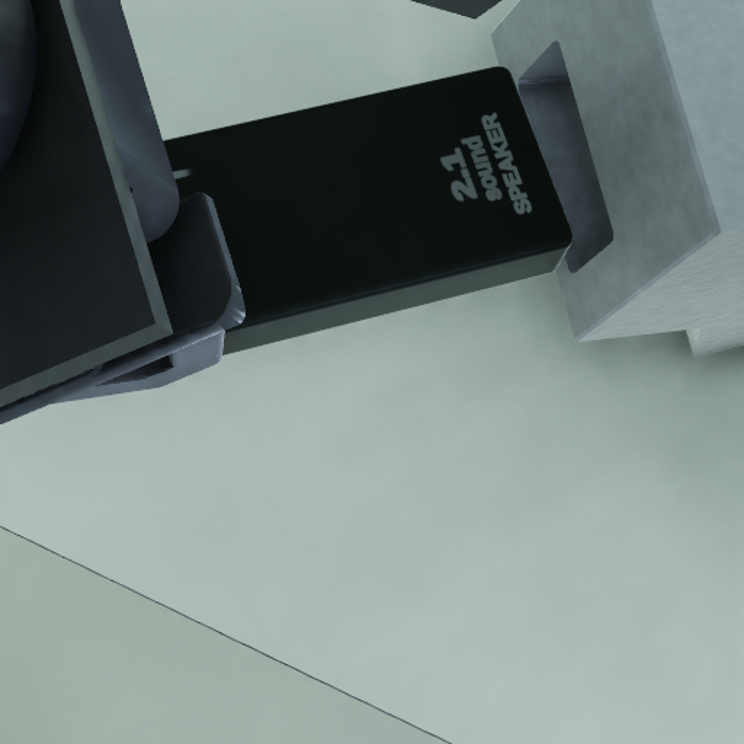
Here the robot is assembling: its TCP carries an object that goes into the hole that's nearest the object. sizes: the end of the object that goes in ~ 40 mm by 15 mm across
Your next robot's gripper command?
Swing the object's tail end 9 degrees toward the top of the picture and 10 degrees toward the viewer, pivoting on its leading end. Turn it 3 degrees clockwise, as seen from its tail end. Shift the object 0.0015 m toward the top of the picture and 0.0057 m away from the viewer. Then guide it straight in.
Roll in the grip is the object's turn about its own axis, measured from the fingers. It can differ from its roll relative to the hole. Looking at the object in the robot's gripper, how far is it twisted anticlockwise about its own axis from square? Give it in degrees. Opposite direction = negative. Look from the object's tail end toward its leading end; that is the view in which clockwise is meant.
0
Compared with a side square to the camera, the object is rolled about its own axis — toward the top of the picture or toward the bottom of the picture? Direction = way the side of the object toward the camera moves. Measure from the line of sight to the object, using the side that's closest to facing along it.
Up
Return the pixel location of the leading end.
(534, 167)
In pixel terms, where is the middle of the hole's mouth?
(564, 157)
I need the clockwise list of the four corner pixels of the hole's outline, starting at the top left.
(557, 37), (615, 239), (570, 276), (516, 81)
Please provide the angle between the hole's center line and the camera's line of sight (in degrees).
59
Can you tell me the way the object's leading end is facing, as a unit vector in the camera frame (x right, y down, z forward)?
[0.94, -0.24, 0.24]
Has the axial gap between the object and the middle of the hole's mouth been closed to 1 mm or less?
No
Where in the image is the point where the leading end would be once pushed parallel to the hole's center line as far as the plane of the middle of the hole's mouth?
(579, 164)
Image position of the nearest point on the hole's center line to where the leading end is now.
(519, 160)
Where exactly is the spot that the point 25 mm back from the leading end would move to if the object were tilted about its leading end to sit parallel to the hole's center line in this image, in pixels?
(421, 174)
